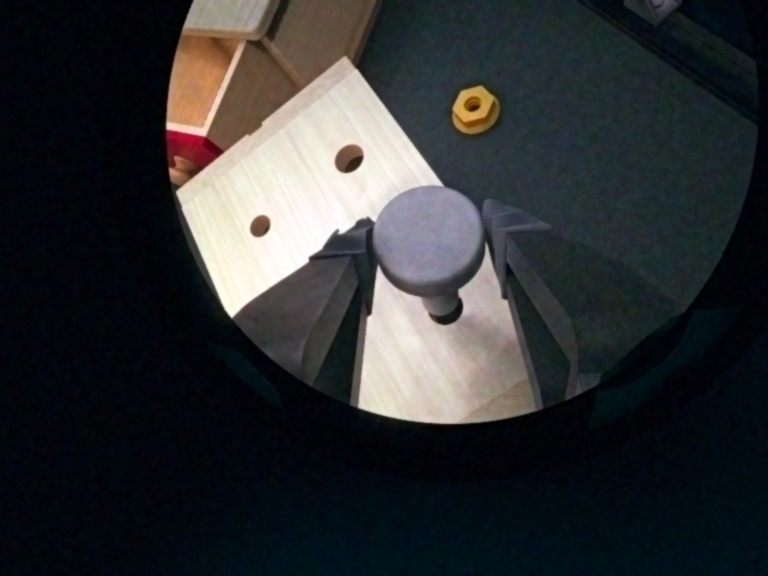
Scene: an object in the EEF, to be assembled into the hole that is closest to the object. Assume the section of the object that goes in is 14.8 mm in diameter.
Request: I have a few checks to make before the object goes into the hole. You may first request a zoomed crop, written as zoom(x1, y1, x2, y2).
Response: zoom(370, 200, 510, 340)
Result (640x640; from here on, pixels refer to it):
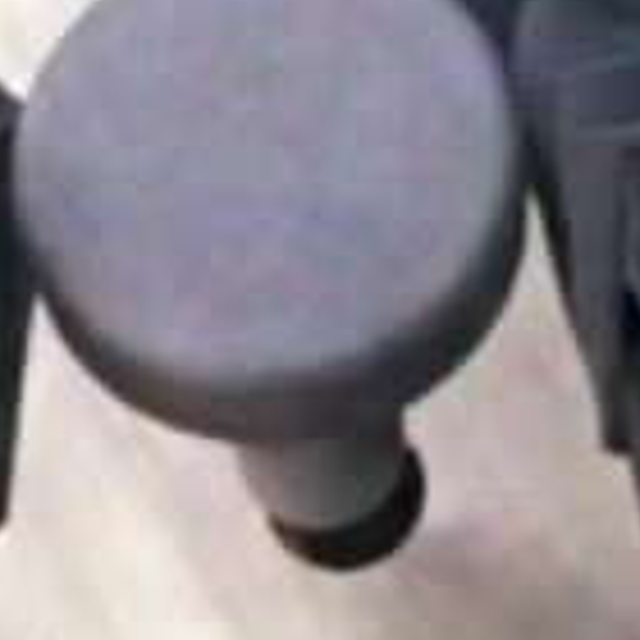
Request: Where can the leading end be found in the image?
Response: (320, 451)
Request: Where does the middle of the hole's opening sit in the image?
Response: (343, 490)
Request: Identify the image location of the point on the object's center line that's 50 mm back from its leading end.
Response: (268, 180)
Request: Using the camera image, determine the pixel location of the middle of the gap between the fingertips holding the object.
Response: (262, 78)
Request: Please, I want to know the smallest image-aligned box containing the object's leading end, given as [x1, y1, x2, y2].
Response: [237, 374, 405, 530]
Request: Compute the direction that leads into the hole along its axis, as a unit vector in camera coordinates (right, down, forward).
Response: [0.35, 0.25, 0.90]
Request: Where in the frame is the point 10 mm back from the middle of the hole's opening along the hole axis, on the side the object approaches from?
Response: (317, 465)
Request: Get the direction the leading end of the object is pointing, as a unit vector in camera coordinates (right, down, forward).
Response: [0.17, 0.38, 0.91]
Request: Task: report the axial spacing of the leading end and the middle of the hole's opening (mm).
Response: 19.1 mm
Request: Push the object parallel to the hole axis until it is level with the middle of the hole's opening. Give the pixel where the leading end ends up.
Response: (371, 499)
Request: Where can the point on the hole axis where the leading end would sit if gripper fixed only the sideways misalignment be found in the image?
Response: (290, 441)
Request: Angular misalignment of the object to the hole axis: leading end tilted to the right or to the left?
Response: left
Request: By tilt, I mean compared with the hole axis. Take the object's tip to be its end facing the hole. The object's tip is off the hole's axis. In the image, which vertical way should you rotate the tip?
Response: Up
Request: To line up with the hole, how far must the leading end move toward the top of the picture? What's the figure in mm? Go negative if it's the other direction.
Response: 1.1
